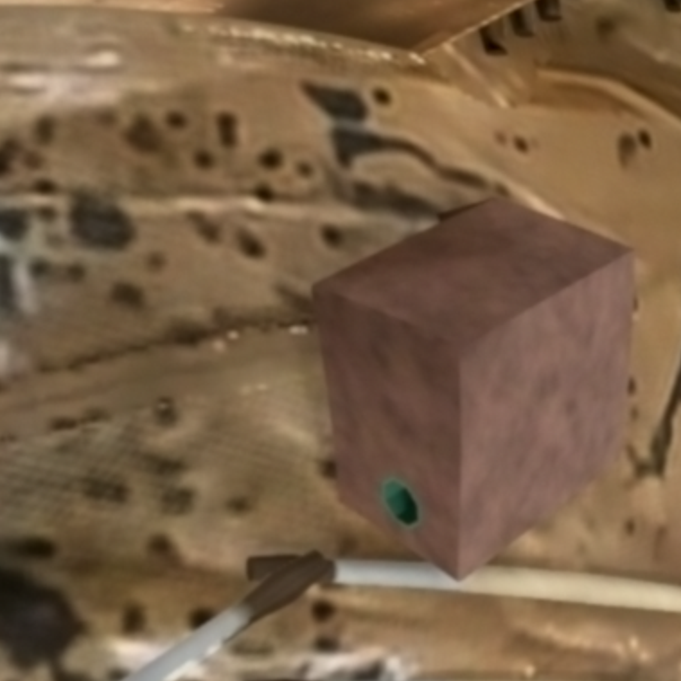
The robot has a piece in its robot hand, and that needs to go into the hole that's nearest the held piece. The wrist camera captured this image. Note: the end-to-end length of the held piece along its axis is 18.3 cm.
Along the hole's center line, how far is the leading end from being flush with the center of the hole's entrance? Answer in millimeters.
12.7 mm
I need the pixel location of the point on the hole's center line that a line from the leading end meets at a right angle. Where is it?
[342, 542]
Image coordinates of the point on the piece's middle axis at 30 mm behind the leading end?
[167, 667]
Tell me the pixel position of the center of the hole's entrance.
[401, 503]
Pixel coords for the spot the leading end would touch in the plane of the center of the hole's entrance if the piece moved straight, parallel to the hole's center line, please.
[376, 522]
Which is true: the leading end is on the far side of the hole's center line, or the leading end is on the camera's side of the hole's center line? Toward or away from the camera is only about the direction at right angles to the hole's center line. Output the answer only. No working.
Far side
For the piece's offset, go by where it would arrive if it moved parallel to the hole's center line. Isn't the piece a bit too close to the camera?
No
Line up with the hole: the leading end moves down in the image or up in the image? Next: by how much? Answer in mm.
Up, 0.3 mm
